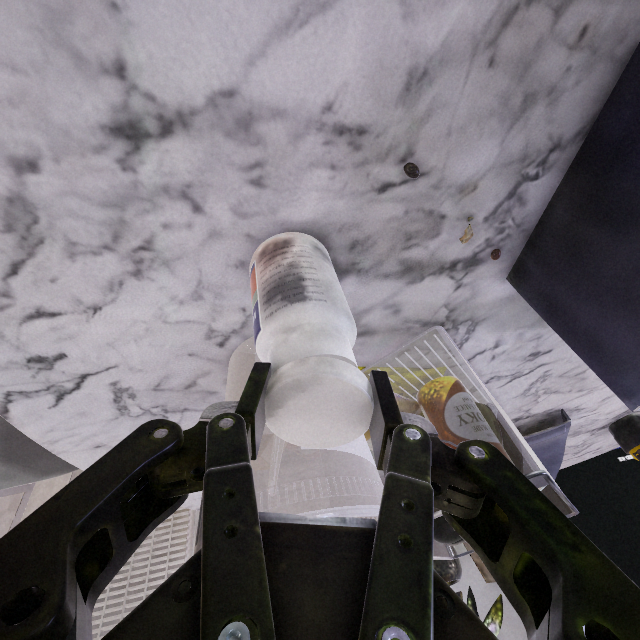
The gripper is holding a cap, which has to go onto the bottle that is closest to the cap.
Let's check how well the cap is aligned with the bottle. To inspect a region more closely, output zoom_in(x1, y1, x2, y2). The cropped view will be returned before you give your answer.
zoom_in(250, 290, 420, 460)
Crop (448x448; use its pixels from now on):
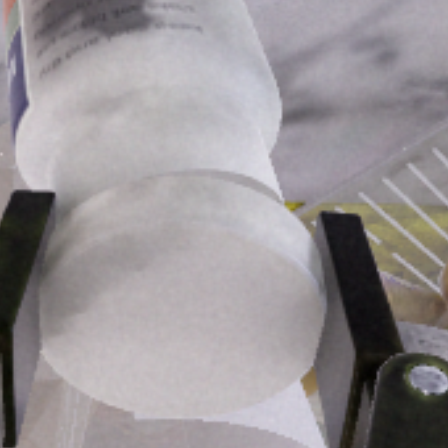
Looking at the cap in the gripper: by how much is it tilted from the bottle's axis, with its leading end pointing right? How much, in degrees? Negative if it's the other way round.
10
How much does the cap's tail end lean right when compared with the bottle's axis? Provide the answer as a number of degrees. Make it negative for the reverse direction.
-10
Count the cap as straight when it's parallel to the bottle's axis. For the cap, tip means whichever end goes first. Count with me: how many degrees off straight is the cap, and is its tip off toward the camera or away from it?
11 degrees, away from the camera.
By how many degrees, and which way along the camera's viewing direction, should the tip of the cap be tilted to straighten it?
11° toward the camera
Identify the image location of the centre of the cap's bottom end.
(181, 280)
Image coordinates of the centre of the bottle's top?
(174, 246)
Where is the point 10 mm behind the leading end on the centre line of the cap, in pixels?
(180, 328)
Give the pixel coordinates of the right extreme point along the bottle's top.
(289, 220)
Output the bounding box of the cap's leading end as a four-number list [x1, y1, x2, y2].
[40, 174, 321, 369]
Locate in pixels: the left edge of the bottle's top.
(57, 273)
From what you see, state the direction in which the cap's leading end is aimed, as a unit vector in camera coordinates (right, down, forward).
[0.02, -0.57, 0.82]
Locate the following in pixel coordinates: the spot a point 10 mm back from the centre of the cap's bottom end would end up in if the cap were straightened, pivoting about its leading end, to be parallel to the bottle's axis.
(193, 333)
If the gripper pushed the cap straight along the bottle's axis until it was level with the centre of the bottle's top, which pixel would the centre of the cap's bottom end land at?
(173, 244)
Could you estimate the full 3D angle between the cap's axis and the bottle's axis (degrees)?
15°
